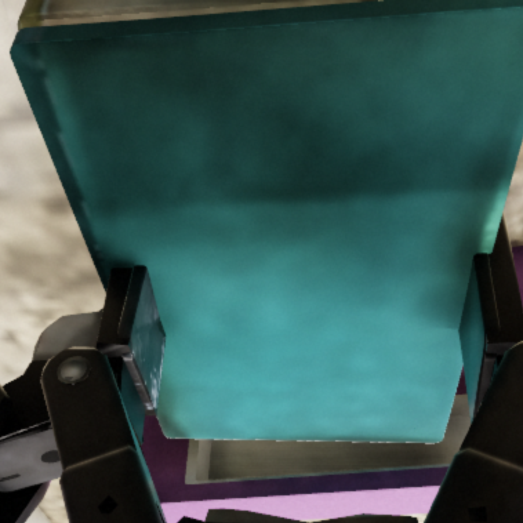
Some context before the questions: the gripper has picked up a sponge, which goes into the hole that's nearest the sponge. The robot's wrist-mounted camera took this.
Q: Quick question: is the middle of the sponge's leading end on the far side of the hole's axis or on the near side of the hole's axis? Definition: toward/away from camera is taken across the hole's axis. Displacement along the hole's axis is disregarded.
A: Far side
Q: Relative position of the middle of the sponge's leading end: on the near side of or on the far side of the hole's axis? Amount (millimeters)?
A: Far side, 4.9 mm
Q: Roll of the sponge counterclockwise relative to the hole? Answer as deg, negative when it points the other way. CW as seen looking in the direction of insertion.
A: -1
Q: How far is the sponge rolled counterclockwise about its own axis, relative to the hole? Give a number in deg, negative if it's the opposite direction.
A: -1
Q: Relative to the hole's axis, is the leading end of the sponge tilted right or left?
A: Left
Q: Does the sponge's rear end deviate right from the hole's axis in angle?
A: Yes
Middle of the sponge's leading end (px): (302, 415)
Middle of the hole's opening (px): (328, 440)
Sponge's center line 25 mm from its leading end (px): (299, 363)
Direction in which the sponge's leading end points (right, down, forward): [0.12, 0.53, 0.84]
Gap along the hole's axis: 9.6 mm
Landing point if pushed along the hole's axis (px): (309, 431)
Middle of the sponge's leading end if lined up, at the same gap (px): (321, 424)
